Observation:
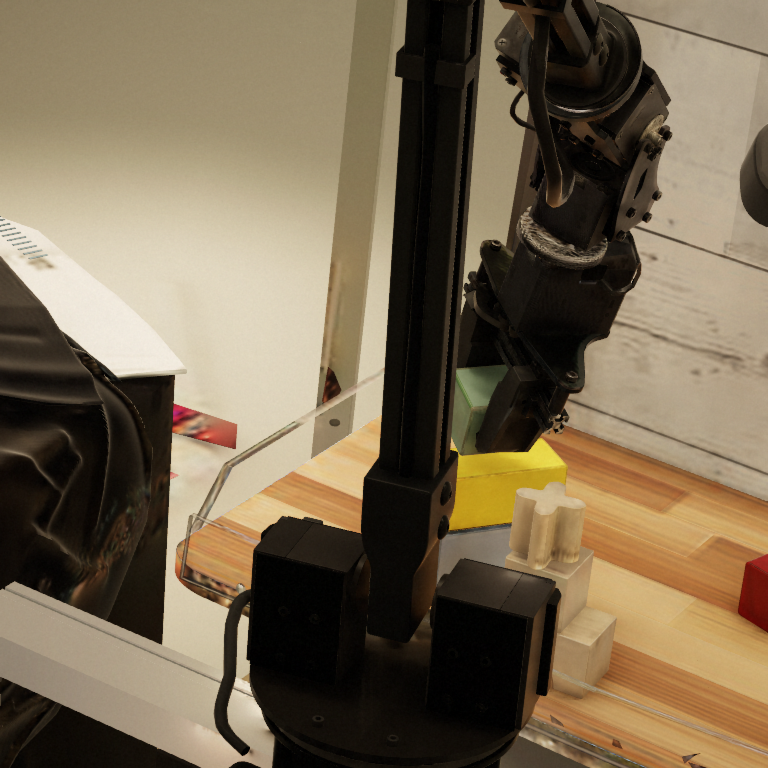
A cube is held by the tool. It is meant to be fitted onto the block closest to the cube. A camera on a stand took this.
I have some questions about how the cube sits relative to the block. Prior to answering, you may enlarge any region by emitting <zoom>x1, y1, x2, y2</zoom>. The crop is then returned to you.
<zoom>320, 240, 670, 590</zoom>
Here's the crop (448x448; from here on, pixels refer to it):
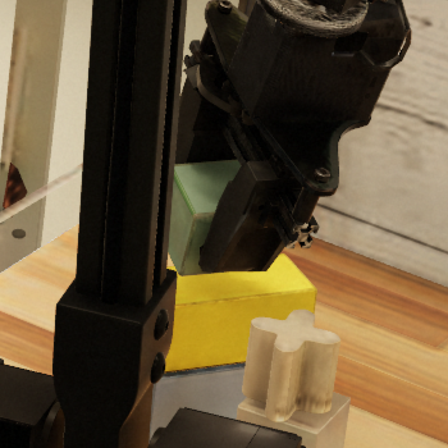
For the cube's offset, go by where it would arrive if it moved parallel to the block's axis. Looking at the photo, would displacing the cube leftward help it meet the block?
No
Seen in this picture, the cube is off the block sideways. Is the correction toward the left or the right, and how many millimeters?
Toward the right, 9.9 mm
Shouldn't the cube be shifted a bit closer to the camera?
No
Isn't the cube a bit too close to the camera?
Yes
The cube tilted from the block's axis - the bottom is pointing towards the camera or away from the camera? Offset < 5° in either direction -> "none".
Away
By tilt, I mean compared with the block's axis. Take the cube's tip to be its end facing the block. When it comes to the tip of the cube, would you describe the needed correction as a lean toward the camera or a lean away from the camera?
Toward
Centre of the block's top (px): [227, 278]
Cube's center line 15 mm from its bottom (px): [212, 216]
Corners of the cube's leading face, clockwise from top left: [152, 223], [227, 216], [255, 272], [179, 279]
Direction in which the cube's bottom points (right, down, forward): [-0.17, 0.74, 0.64]
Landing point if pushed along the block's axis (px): [197, 299]
